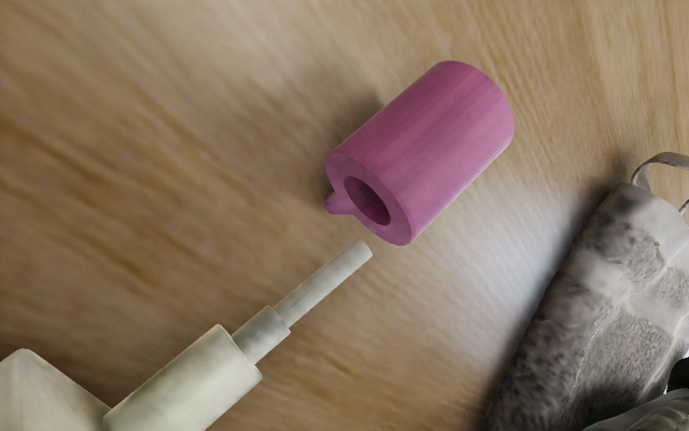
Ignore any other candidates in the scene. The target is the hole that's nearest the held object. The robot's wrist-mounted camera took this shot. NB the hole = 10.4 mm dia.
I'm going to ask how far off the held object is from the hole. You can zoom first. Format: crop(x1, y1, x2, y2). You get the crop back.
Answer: crop(130, 71, 490, 431)
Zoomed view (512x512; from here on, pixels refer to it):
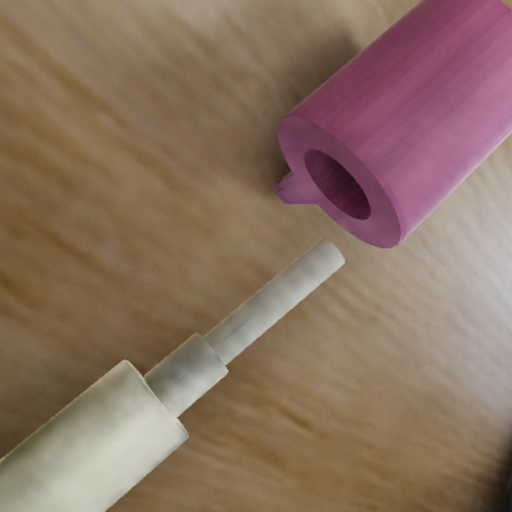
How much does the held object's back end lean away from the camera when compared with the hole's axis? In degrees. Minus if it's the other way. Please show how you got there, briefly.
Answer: If it were straight, the held object would be seen about 73° from end-on
It's seen about 74° from end-on
Its back end leans 74 - 73 = 1° farther from the camera, so its leading end points closer to the camera
So: 1
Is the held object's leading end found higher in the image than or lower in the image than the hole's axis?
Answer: Lower
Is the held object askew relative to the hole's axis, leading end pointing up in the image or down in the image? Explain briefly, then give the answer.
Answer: Leading end at (333, 250)
30 mm back along its center line: (101, 443)
If it were straight, that would be at (114, 460)
The difference has a component of 20.4 px up in the image
At about 10.53 px/mm, that's 20.4 / 10.53 = 1.9 mm
Its back end leans asin(1.9 / 30) = 4° that way, so its leading end points down in the image
So: Down
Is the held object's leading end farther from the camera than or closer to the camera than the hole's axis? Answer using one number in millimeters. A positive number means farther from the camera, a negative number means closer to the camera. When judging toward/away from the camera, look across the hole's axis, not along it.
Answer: -0.9
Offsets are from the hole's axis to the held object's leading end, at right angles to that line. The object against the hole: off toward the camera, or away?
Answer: toward the camera
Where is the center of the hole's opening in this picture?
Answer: (336, 185)
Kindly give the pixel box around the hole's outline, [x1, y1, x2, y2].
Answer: [304, 148, 370, 220]
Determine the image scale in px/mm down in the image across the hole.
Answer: 8.8
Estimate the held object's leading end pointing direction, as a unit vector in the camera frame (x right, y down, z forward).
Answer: [0.75, -0.60, 0.29]
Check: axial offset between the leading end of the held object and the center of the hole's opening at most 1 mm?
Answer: No
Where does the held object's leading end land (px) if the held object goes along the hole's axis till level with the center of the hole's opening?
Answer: (369, 215)
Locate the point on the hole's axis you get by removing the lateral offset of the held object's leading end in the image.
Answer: (300, 218)
